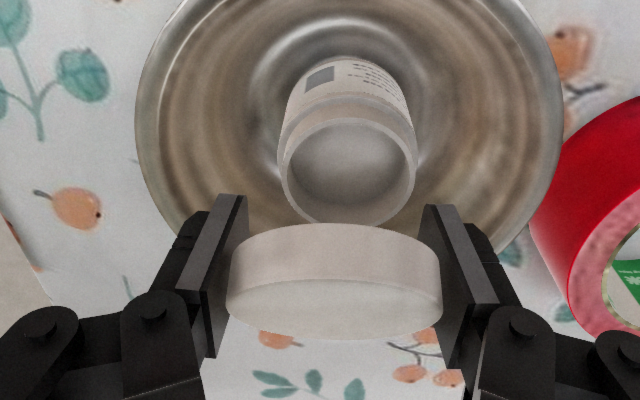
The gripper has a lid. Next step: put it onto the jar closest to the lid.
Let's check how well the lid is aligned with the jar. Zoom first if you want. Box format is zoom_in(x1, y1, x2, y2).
zoom_in(140, 20, 520, 400)
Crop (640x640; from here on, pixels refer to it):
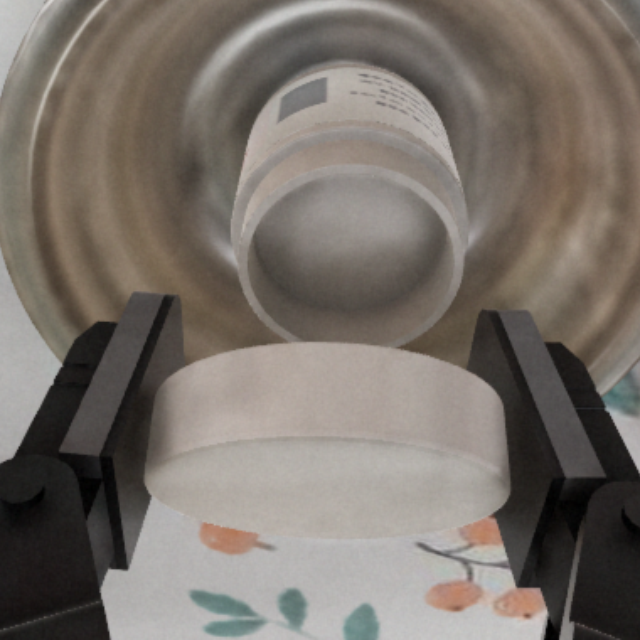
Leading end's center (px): (327, 417)
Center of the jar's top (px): (350, 268)
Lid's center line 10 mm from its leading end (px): (325, 483)
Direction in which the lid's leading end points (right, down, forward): [0.04, -0.87, 0.49]
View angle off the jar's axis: 32 degrees
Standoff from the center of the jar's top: 0.0406 m
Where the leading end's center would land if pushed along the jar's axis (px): (329, 270)
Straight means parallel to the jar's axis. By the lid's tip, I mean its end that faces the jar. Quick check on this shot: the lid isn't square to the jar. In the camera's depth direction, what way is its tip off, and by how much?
Toward the camera, 26°
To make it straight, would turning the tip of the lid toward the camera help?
No
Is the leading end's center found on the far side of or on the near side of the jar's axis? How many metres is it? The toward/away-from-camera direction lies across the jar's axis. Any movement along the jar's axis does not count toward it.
0.0005 m to the far side
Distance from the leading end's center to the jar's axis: 0.0040 m
